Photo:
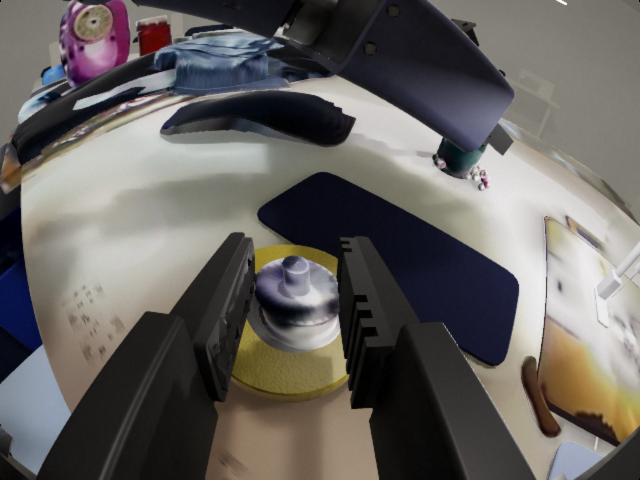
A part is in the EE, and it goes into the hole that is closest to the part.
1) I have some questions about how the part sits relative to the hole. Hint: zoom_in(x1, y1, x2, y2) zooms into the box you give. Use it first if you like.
zoom_in(180, 210, 450, 480)
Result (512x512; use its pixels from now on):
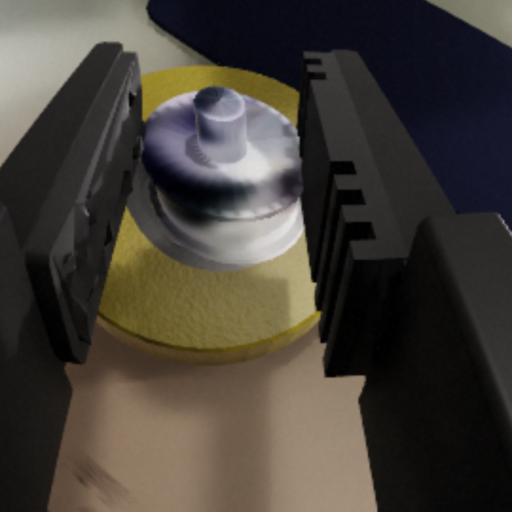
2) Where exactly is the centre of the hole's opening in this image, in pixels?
(206, 185)
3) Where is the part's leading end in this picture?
(226, 194)
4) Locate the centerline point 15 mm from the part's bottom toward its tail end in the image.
(225, 115)
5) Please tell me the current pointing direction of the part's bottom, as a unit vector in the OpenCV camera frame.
[-0.04, 0.82, 0.57]
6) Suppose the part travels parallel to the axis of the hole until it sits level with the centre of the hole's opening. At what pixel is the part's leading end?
(221, 256)
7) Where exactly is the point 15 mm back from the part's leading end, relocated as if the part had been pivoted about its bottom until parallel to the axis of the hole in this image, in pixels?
(232, 132)
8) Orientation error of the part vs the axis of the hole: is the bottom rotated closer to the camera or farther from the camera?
Closer
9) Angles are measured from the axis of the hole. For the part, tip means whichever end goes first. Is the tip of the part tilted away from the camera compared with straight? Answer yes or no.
no
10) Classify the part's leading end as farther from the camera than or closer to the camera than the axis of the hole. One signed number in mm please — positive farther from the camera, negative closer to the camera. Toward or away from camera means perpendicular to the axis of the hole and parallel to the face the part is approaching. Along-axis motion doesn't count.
-14.7
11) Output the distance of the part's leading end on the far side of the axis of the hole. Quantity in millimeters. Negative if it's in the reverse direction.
-14.7
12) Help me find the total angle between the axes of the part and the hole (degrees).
11.3°
